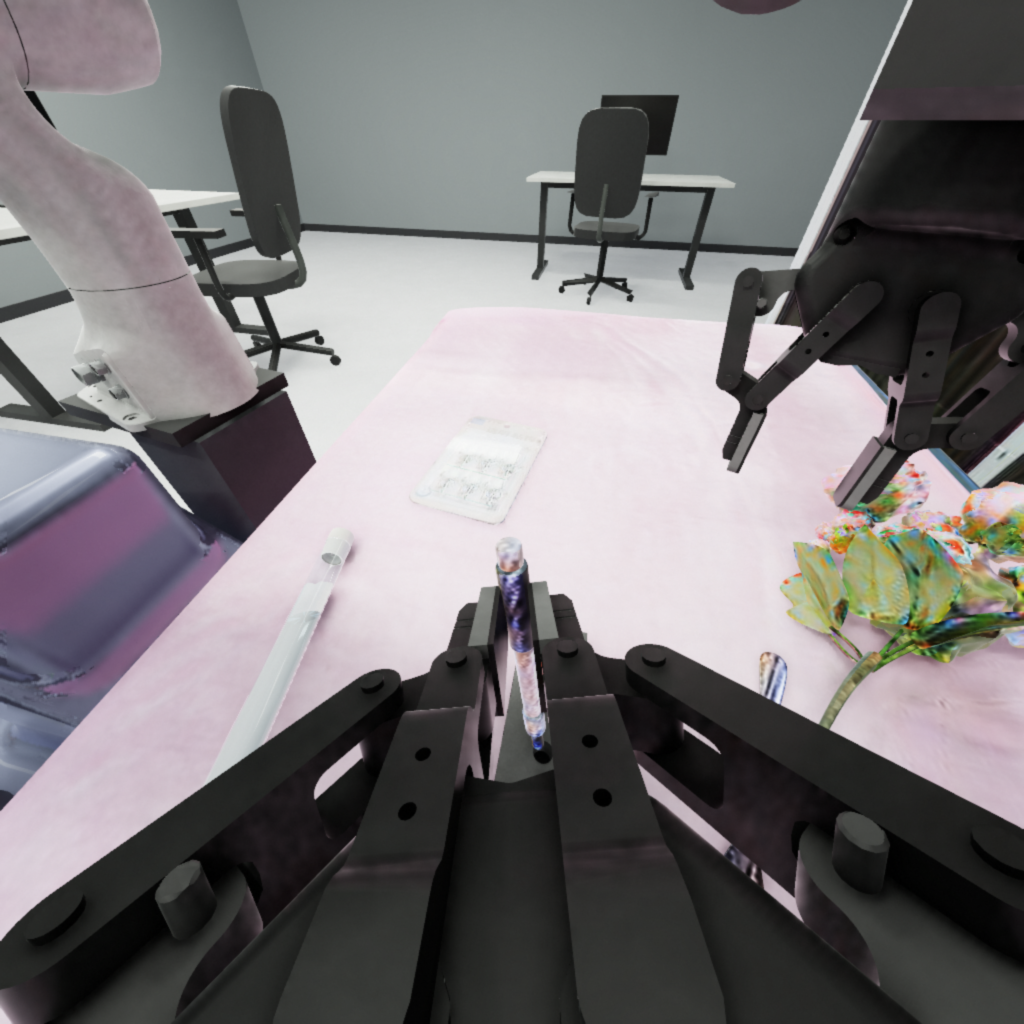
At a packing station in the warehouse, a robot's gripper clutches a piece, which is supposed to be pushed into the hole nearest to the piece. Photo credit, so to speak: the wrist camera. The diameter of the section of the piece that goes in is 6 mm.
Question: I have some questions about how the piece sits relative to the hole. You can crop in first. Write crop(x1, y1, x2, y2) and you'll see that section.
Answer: crop(490, 700, 590, 800)
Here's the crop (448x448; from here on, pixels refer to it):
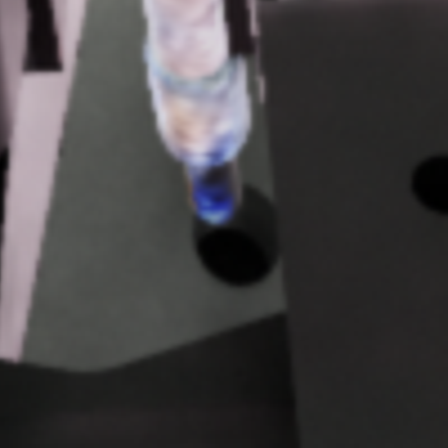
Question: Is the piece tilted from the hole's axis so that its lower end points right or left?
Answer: Right
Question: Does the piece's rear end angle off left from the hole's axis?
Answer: Yes
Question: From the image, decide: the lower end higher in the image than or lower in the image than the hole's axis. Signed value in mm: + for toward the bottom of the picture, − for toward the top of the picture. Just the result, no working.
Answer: -1.8
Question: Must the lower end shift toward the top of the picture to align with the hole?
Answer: No
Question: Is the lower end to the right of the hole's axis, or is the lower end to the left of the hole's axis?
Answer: Left
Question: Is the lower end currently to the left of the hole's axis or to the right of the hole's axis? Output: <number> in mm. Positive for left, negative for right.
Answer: +3.0
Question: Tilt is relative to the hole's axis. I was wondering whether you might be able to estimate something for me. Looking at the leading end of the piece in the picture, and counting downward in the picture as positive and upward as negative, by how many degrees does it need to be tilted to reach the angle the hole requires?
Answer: -8°
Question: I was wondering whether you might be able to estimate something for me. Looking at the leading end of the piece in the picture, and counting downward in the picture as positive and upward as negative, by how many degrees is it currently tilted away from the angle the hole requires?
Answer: +8°
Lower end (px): (216, 198)
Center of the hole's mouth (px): (238, 233)
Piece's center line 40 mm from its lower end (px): (190, 28)
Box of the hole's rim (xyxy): [192, 183, 283, 286]
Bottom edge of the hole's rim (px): (240, 286)
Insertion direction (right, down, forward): [-0.01, 0.72, 0.70]
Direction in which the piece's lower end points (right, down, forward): [0.11, 0.80, 0.59]
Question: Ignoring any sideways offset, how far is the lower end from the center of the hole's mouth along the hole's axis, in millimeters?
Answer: Unclear from nearly end-on: probably 0 to 18 mm. A side view would settle it.
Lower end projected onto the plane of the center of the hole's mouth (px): (212, 217)
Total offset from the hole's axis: 3.4 mm
